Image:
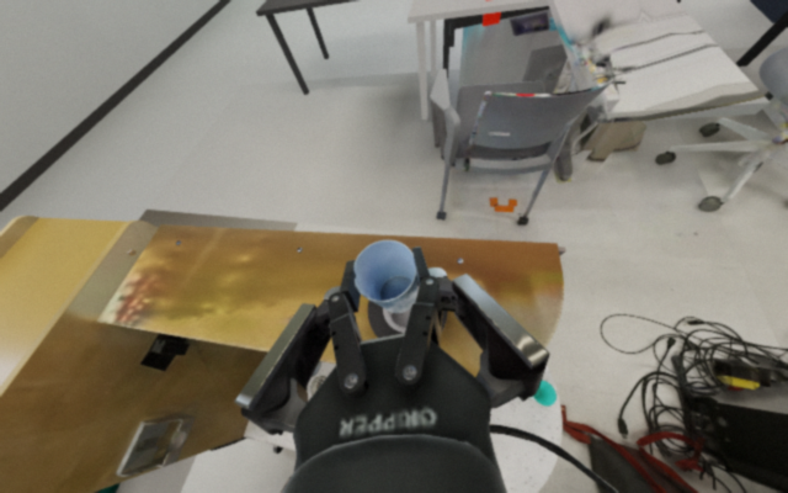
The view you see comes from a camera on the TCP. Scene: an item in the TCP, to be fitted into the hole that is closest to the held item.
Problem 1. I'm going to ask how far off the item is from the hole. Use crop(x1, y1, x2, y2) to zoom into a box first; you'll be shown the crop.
crop(350, 250, 480, 380)
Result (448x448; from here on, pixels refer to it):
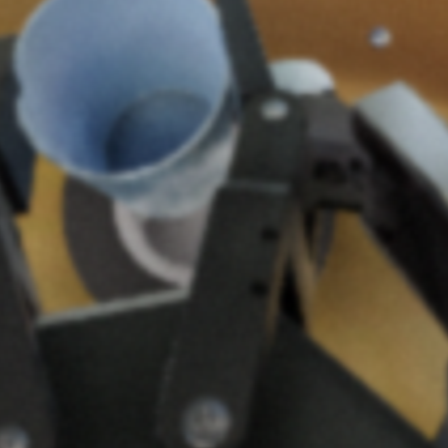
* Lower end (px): (167, 151)
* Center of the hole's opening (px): (194, 196)
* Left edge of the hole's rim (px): (129, 199)
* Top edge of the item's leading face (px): (167, 87)
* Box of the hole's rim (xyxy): [129, 131, 261, 267]
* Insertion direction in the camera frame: [0.16, 0.45, 0.88]
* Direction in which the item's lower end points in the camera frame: [0.18, 0.46, 0.87]
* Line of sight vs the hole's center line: 14 deg

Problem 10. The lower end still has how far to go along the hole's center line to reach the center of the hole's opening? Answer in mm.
Unclear from nearly end-on: about 18 to 44 mm. A side view would settle it.
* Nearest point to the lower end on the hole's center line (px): (183, 174)
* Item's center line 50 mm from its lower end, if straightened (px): (135, 92)
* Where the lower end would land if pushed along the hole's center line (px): (180, 175)

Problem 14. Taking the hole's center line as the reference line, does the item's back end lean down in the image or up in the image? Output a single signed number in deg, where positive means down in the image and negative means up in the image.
-1

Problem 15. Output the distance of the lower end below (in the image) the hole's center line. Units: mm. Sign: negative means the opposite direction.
-6.8

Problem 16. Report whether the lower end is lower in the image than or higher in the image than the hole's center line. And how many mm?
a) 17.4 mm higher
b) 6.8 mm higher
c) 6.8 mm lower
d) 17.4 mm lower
b

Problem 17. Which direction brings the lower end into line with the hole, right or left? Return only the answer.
Right

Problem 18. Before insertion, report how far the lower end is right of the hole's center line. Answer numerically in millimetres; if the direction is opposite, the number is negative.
-4.4
